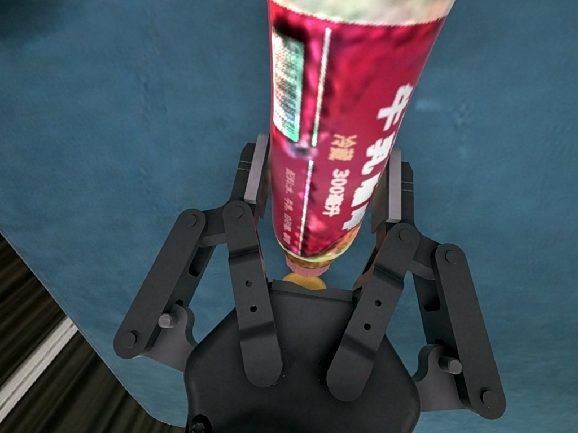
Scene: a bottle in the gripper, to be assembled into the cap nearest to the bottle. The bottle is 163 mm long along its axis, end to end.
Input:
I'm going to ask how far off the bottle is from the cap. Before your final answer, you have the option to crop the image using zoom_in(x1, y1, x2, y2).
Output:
zoom_in(170, 70, 440, 340)
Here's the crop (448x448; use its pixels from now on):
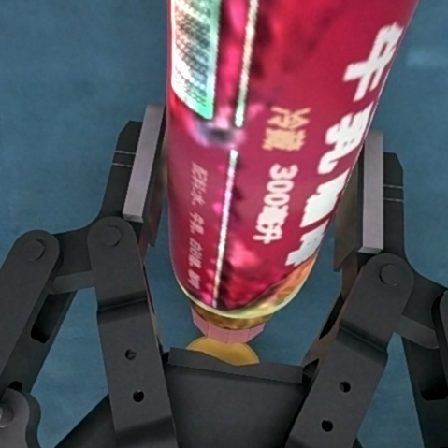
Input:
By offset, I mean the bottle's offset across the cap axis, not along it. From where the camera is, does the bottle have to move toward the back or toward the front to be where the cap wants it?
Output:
back
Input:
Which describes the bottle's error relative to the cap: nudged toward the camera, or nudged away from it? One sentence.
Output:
It's nudged toward the camera.
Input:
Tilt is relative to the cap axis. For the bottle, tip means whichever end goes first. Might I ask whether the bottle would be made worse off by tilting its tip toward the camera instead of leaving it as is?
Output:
No
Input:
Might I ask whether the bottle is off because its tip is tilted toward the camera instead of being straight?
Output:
No
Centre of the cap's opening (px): [220, 363]
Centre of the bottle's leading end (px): [229, 310]
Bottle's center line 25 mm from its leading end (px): [235, 275]
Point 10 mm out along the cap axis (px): [222, 348]
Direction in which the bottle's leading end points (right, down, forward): [-0.05, 0.64, 0.77]
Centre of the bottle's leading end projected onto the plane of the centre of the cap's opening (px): [220, 368]
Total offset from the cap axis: 3.4 mm
